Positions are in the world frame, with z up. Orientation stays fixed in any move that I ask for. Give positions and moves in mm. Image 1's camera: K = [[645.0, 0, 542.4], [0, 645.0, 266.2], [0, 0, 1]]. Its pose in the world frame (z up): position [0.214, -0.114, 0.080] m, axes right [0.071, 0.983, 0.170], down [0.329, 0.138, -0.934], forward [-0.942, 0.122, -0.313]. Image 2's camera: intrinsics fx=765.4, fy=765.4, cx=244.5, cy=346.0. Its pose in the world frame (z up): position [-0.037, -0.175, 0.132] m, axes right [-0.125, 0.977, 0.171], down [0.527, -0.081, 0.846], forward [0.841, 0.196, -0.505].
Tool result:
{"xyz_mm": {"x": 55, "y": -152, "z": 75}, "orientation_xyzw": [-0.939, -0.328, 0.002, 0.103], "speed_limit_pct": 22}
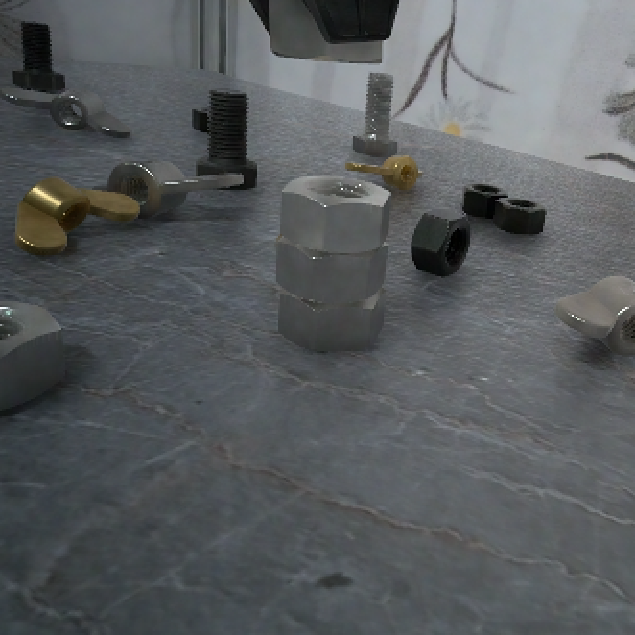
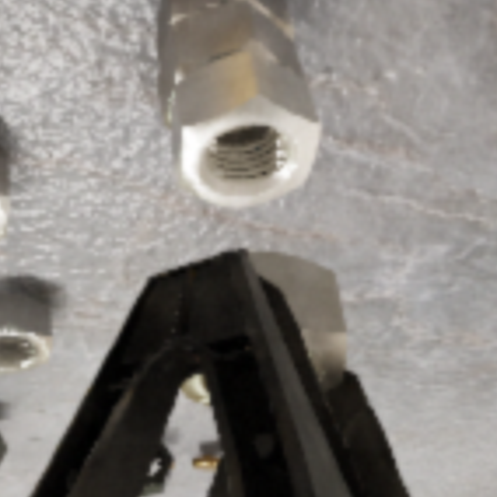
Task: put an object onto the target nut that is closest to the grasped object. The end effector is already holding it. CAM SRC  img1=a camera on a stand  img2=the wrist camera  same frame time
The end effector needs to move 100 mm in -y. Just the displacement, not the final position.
{"x": 0, "y": -100, "z": 0}
